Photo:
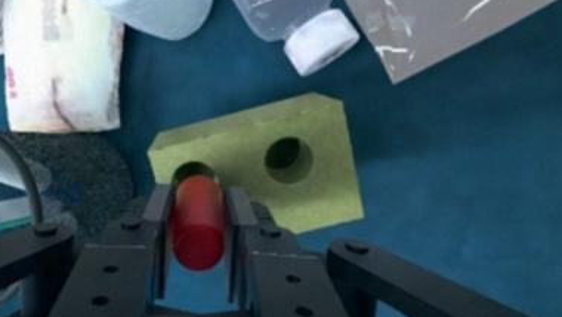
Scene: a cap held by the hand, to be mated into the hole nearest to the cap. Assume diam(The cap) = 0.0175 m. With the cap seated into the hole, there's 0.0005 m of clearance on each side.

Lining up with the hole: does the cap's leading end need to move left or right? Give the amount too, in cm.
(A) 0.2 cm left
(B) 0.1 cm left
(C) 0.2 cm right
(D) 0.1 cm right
A
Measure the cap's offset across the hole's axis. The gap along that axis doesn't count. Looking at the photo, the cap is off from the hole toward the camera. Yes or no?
No
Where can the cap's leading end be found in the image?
(199,197)
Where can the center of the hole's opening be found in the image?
(194,184)
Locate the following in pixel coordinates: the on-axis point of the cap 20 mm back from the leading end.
(198,217)
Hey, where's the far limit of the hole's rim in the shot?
(193,206)
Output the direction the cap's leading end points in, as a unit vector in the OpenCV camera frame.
[0.02, -0.20, 0.98]
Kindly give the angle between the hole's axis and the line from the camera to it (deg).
18
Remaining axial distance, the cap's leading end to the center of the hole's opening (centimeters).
0.5 cm
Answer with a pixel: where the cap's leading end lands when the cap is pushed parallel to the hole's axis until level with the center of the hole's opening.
(199,193)
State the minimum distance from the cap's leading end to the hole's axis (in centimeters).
0.4
